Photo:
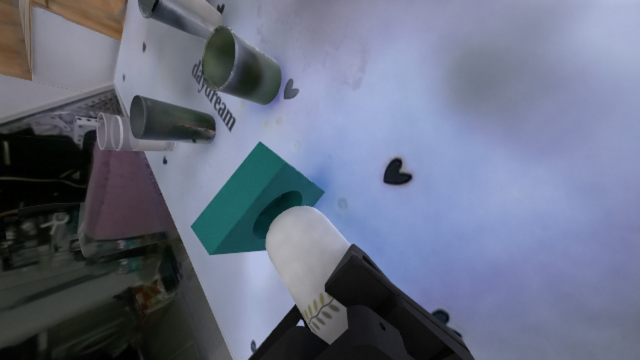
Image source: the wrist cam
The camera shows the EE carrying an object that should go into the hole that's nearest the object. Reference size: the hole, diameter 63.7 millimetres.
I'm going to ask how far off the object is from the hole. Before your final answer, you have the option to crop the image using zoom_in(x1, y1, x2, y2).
zoom_in(230, 120, 400, 290)
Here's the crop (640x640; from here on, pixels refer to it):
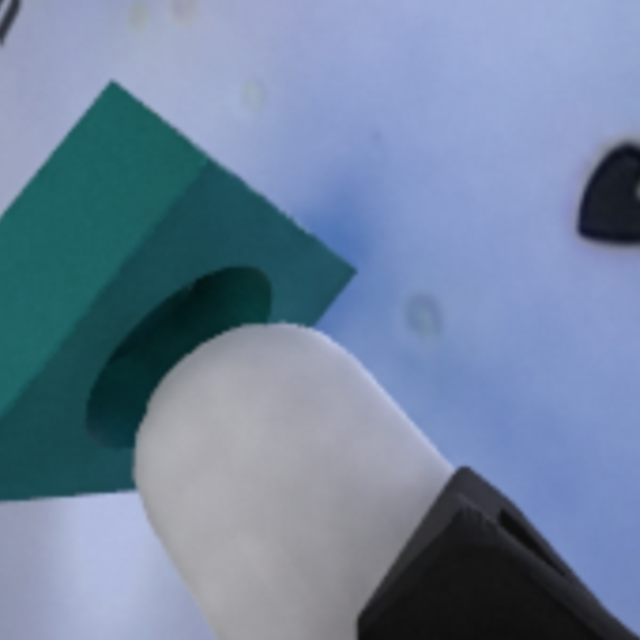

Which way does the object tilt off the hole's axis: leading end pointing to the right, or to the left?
right

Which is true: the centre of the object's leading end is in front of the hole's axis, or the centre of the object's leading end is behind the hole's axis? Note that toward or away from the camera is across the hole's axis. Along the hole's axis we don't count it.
in front

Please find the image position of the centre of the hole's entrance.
[187, 359]

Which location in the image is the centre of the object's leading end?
[214, 378]

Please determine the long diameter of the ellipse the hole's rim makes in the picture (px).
240 px

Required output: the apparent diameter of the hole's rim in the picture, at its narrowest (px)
105 px

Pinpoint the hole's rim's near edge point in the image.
[144, 316]

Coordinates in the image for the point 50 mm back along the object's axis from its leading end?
[333, 542]

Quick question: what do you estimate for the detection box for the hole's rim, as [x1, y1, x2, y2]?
[85, 265, 272, 449]

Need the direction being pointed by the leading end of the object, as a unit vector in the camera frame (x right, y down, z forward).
[-0.61, -0.64, 0.47]

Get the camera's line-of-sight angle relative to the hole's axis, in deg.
63 degrees

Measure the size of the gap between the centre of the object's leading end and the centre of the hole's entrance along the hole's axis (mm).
15.4 mm

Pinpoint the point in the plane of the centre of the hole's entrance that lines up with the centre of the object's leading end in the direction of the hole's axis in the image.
[177, 341]

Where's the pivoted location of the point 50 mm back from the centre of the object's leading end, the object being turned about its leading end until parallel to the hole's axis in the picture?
[355, 520]
